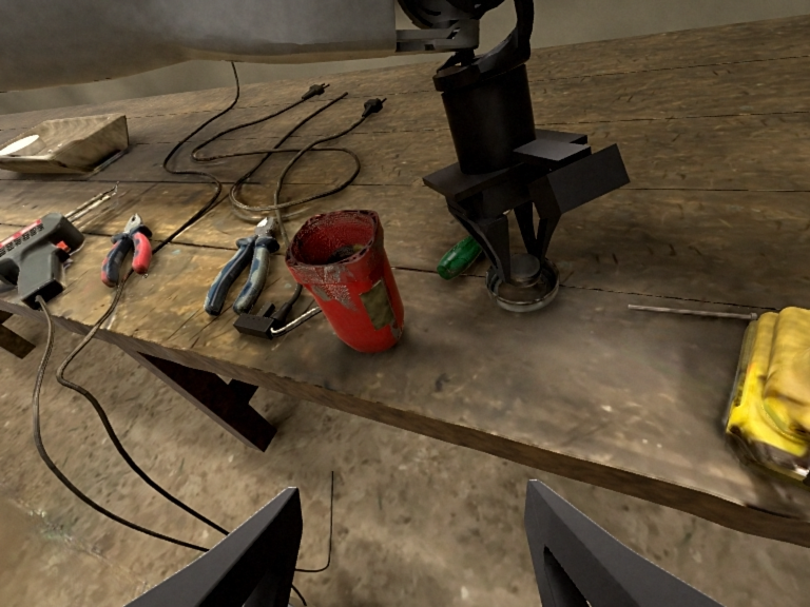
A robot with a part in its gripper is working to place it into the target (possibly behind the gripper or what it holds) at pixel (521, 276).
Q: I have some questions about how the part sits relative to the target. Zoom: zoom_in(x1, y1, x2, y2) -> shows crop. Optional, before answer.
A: zoom_in(450, 220, 590, 360)
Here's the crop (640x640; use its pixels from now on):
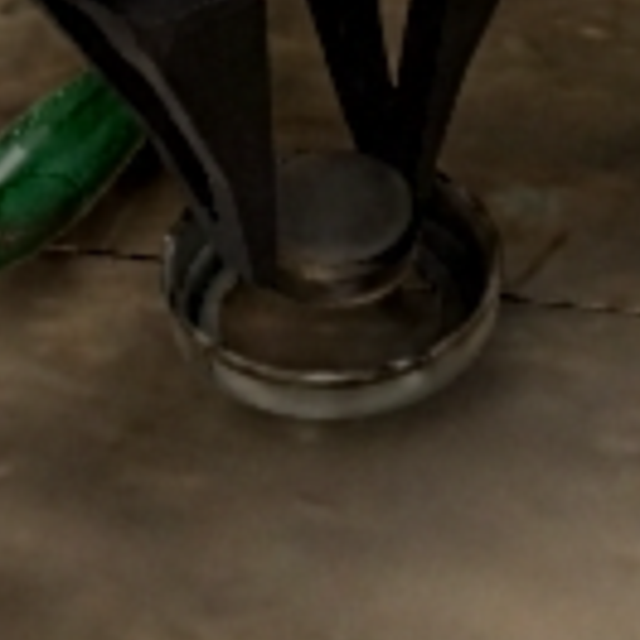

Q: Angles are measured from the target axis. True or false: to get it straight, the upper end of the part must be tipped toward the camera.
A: False

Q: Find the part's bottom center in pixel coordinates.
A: (329, 243)

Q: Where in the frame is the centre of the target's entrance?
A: (327, 257)

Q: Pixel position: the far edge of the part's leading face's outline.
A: (328, 181)

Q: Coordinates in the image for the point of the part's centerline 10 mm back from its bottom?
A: (332, 209)

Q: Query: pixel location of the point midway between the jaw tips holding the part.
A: (325, 236)

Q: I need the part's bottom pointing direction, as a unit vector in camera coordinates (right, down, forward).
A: [0.20, 0.58, 0.79]

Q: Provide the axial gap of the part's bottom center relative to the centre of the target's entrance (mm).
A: 3 mm

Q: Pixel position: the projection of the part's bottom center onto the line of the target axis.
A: (327, 247)

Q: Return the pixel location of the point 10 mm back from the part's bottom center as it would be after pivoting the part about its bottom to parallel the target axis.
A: (329, 205)

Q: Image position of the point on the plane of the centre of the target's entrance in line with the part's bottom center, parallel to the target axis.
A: (330, 252)

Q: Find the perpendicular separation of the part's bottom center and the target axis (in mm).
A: 1 mm
